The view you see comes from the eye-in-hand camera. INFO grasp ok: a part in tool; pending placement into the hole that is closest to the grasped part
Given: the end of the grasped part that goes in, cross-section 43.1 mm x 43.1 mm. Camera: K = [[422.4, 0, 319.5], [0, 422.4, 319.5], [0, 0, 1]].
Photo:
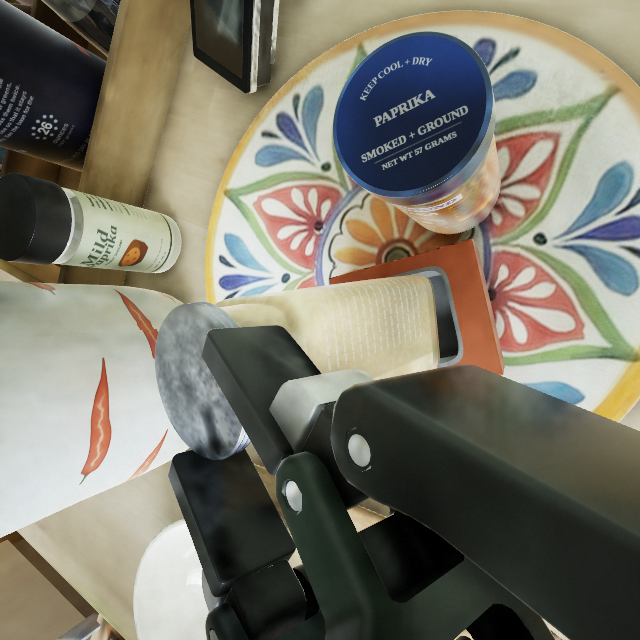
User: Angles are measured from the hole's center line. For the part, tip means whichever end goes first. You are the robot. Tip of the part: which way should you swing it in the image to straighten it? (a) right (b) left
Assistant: b
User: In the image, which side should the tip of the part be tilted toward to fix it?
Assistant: Left
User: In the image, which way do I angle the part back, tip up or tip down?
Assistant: Tip down
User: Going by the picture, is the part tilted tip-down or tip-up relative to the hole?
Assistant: tip-up
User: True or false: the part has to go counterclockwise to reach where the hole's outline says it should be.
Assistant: True.
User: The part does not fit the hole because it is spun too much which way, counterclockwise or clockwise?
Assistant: clockwise
